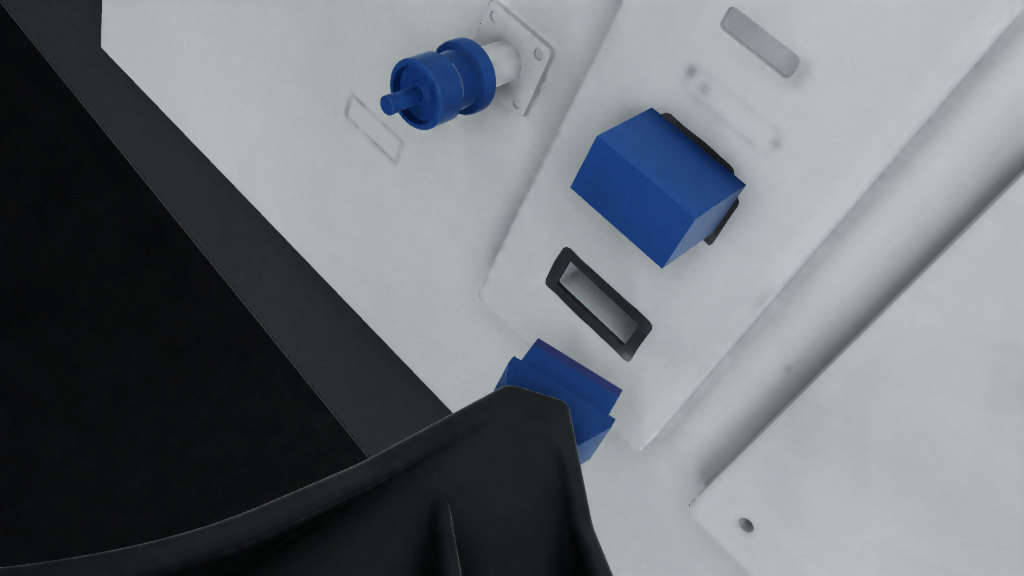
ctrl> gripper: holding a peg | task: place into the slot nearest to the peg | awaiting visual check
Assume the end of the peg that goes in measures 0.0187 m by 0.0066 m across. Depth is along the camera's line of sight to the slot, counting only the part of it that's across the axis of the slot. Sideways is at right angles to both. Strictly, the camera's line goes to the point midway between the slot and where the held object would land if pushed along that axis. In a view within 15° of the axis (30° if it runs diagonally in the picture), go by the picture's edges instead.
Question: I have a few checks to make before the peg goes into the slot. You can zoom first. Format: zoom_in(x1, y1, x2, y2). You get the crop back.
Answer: zoom_in(450, 220, 740, 510)
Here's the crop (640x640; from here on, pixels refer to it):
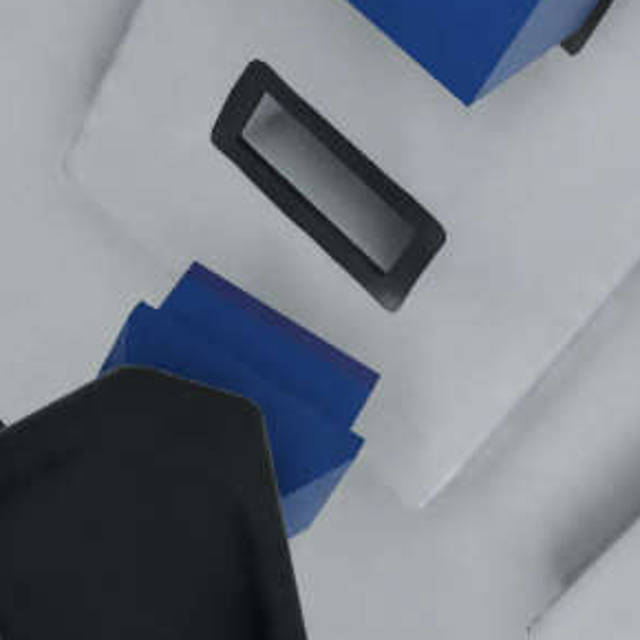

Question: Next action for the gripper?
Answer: Tilt the peg's back end 12° up in the image and 11° farther from the camera, pivoting on its leading end. Turn it 4° clockwise, as seen from its back end. Shift the peg 8.6 mm up in the image. Then guide it straight in.

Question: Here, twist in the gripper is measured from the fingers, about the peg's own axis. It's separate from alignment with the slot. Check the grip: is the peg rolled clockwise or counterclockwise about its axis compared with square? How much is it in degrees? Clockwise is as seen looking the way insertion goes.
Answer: 6° counterclockwise

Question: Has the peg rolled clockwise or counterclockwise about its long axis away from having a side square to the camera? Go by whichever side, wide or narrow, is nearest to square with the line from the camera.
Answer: counterclockwise

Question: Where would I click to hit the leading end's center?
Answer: [272, 342]

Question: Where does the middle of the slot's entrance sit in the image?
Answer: [323, 184]

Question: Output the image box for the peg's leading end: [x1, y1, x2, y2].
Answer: [166, 259, 381, 424]

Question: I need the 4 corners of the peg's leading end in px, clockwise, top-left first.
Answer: [194, 259], [381, 375], [349, 424], [166, 310]

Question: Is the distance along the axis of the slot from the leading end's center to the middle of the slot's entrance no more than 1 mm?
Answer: no

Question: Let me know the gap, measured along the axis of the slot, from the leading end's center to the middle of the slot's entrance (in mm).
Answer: 16.6

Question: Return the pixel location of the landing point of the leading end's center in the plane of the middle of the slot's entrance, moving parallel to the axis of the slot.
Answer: [380, 259]

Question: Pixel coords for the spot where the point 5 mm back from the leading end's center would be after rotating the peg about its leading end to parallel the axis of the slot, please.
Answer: [236, 369]
